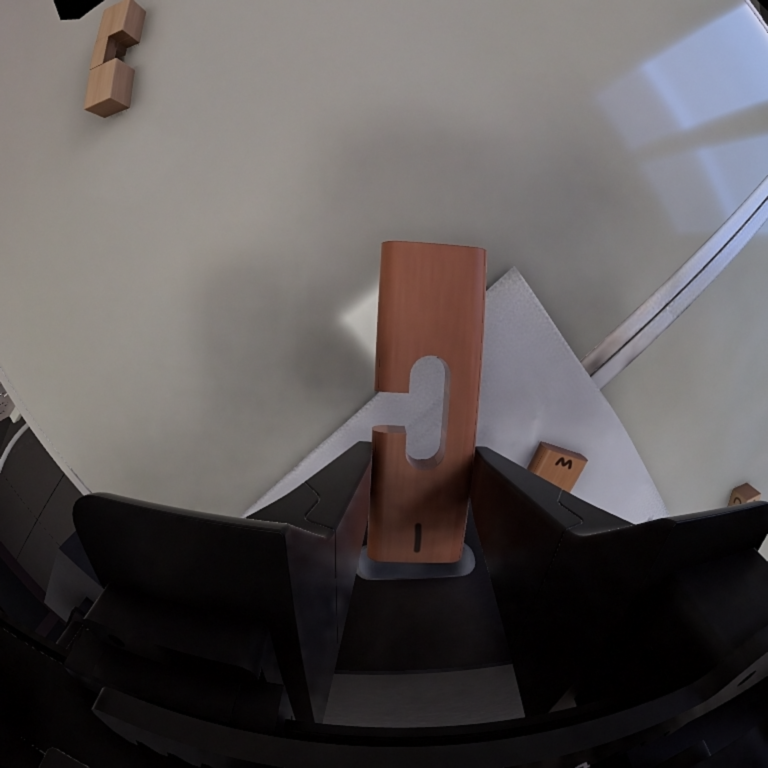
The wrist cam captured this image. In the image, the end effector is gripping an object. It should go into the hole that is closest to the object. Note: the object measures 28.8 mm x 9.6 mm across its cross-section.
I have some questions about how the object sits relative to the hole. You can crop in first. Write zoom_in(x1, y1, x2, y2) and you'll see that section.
zoom_in(120, 200, 560, 640)
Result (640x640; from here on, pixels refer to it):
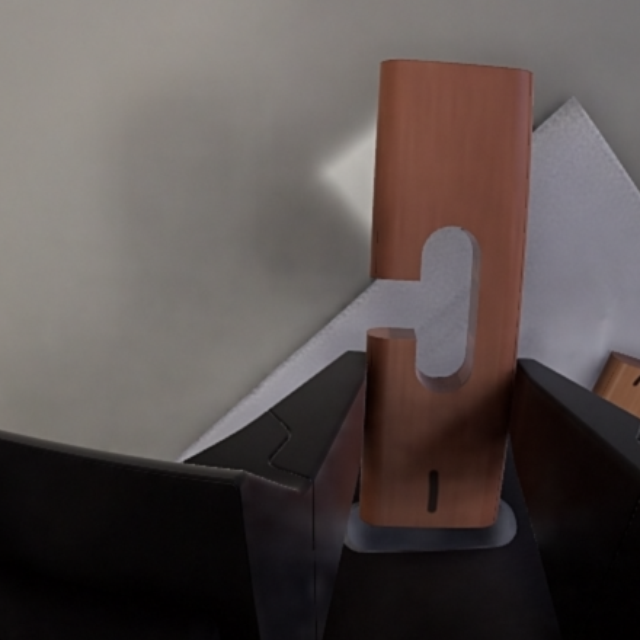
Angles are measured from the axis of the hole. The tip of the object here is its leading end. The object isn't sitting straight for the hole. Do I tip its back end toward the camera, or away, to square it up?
Toward
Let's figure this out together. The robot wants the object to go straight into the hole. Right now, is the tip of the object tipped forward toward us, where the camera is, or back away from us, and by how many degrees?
Forward toward us, 11 degrees.
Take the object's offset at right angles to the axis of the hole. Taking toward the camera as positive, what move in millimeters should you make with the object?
-2 mm
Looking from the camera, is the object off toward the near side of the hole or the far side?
Near side
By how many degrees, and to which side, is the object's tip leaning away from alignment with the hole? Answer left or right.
4 degrees, left
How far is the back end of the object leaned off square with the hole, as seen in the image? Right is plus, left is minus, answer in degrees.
4°
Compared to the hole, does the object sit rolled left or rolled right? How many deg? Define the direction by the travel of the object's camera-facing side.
0 degrees
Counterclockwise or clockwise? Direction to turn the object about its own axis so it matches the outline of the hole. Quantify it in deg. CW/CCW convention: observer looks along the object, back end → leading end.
0 degrees
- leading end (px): (428, 515)
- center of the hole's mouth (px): (428, 523)
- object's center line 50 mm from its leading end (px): (447, 278)
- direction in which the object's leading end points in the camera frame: [-0.05, 0.99, 0.11]
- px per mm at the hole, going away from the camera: 3.1
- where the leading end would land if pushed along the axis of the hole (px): (428, 528)
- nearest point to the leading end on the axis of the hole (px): (428, 510)
